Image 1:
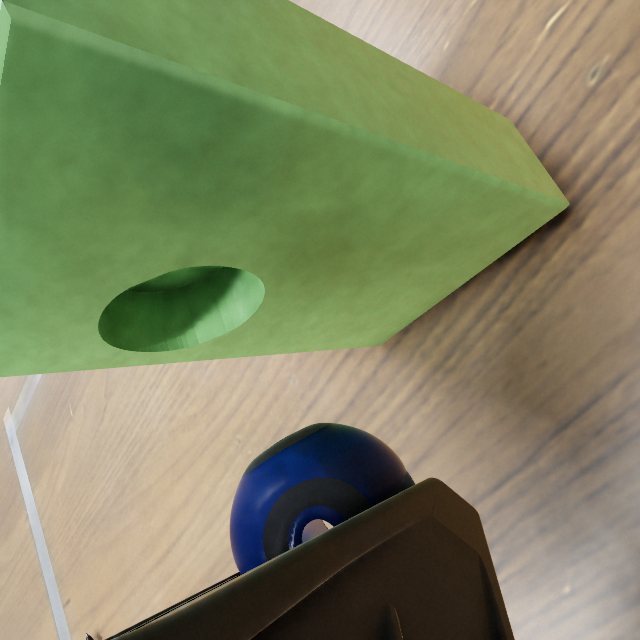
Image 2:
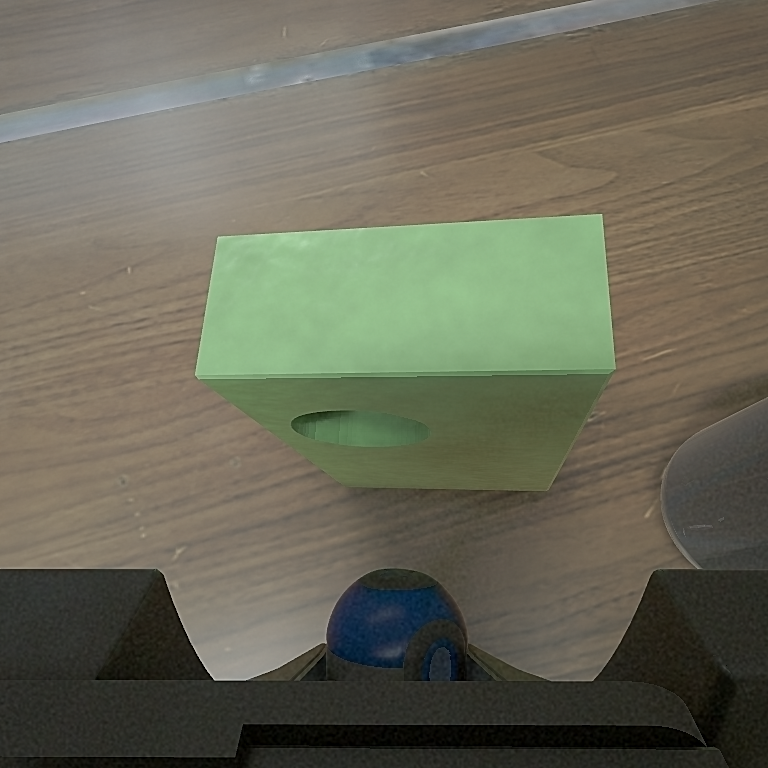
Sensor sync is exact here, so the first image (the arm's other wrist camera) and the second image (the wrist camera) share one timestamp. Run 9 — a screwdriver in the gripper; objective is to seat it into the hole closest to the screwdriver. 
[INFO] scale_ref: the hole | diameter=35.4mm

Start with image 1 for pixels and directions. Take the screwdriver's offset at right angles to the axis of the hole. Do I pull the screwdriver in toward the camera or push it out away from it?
Push it out away from the camera, 5.5 mm.

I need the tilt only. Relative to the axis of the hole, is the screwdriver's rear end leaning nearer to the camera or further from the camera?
further

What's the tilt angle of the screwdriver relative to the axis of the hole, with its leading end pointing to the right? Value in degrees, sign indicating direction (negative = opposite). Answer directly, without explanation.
-11

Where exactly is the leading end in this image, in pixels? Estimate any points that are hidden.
[281, 439]

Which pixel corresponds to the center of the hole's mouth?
[186, 313]

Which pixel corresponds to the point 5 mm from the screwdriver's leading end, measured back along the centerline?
[294, 463]

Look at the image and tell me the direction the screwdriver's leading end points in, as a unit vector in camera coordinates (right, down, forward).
[-0.51, -0.84, 0.18]

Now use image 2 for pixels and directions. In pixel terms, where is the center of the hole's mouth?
[360, 430]

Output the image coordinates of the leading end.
[398, 572]

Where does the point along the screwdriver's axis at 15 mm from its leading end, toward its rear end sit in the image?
[397, 636]

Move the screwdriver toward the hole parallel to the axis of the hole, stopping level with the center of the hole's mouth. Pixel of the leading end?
[403, 436]

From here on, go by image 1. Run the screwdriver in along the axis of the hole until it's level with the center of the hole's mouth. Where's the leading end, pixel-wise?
[229, 288]
